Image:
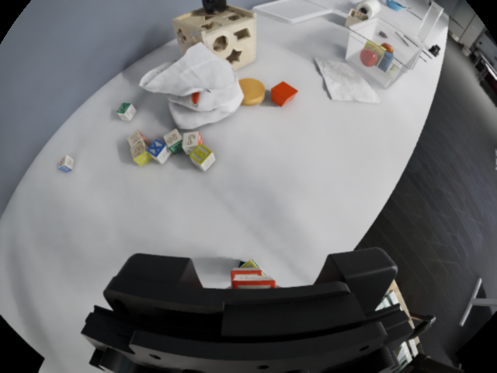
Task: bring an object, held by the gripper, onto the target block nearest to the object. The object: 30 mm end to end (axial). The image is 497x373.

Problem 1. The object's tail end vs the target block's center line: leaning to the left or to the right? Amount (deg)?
Unclear from this view: somewhere between 23° left and 21° right. I'd look again from closer, or from another side.

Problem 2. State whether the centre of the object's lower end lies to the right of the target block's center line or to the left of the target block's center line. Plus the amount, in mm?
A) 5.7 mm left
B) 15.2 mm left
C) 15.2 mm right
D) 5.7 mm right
D

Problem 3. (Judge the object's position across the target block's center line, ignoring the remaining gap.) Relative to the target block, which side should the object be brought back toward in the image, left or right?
Left

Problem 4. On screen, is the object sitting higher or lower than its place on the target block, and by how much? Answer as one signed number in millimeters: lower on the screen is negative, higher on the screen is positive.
-1.7 mm

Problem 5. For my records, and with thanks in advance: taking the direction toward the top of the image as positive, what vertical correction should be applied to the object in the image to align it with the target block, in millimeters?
+1.7 mm

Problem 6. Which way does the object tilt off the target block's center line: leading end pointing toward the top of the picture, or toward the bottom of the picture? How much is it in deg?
Unclear from this view: probably between 15° up and 29° down. A closer look or another angle would help.
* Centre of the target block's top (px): (246, 285)
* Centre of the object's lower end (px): (253, 292)
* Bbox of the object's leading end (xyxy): [235, 275, 271, 309]
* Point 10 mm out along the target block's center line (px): (246, 287)
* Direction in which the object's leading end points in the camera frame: [0.00, 0.32, 0.95]
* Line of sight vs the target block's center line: 10°

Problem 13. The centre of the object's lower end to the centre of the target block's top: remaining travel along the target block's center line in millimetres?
Can't tell exactly from nearly end-on: probably 23 to 44 mm. A side view would help.
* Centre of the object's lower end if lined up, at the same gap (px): (246, 290)
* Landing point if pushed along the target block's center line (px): (252, 287)
